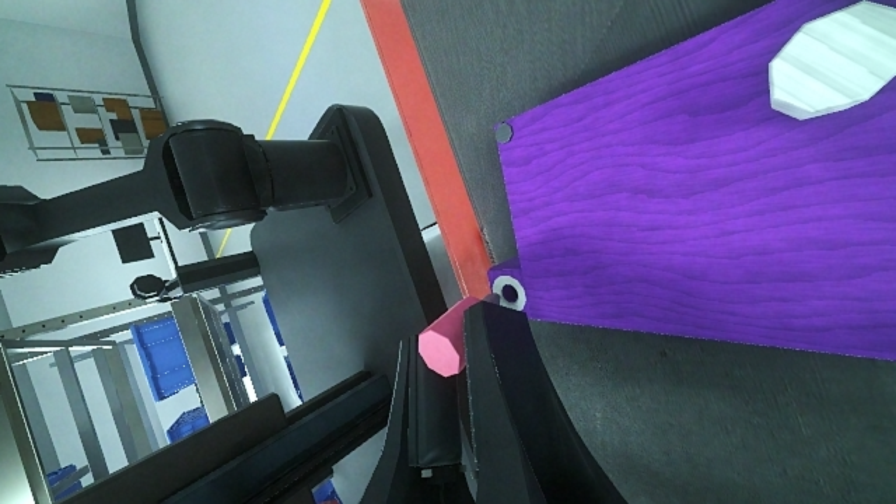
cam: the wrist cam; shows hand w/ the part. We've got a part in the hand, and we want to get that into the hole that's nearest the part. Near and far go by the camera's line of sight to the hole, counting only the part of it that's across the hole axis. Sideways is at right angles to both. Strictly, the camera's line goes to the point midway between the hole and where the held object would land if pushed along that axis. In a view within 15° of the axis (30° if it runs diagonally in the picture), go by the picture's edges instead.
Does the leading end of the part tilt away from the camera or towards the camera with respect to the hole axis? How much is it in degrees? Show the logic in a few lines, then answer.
If it were straight, the part would be seen about 43° from end-on
It's seen about 38° from end-on
Its back end leans 43 - 38 = 5° towards the camera, so its leading end points away from the camera
Answer: 5 deg away

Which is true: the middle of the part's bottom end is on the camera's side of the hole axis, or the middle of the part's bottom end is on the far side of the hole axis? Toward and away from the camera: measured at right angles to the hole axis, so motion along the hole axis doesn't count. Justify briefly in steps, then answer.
Leading end at [496, 296], hole at [508, 294]
Gap along the axis ≈ 3.5 mm
Pushed straight in, it lands at [501, 294]
Its miss has a component of 6.4 px away from the camera
Scale that way ≈ 1.51 px/mm
Offset = 6.4 / 1.51 = 4.2 mm
Answer: Far side

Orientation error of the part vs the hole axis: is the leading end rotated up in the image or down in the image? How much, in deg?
9 deg up

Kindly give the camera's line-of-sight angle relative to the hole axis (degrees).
41

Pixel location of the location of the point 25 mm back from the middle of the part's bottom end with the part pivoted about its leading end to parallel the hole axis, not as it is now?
[463, 315]
